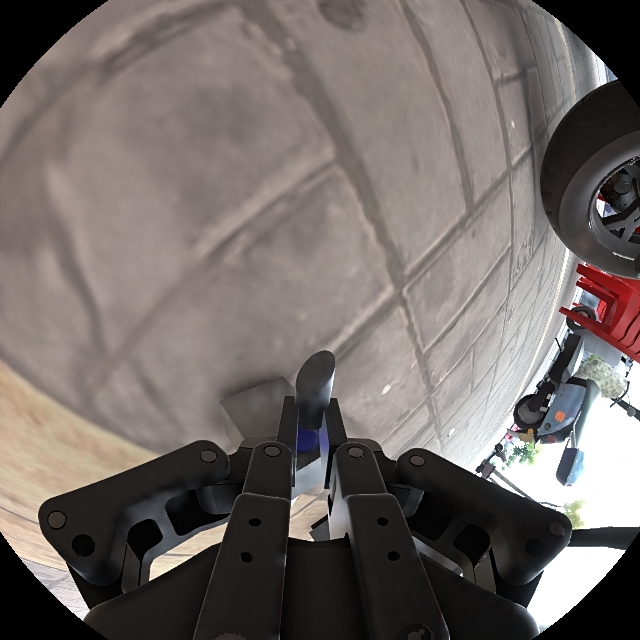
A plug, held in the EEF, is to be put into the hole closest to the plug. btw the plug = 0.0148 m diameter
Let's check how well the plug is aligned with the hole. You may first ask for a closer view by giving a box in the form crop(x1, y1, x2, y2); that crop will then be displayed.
crop(230, 330, 370, 470)
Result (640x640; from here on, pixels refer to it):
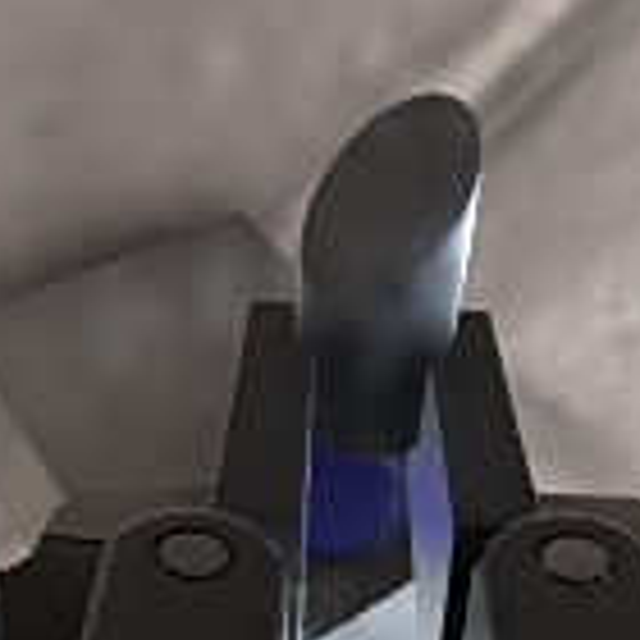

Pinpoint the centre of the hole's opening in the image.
[326, 494]

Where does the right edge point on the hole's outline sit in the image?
[398, 501]

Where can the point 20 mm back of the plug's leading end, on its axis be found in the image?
[379, 273]

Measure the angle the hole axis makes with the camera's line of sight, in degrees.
36.1

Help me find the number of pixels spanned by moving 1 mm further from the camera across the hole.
7.3

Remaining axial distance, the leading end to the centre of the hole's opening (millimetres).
12.1 mm

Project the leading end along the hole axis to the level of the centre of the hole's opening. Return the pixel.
[356, 484]

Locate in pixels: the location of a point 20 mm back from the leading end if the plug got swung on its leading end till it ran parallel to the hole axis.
[381, 274]

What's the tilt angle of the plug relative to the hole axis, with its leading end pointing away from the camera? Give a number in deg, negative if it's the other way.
-0.3

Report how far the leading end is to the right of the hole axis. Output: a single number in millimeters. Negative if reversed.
3.1

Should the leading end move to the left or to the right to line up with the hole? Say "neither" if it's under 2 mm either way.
Left

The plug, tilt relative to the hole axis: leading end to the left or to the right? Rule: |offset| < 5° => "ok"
ok
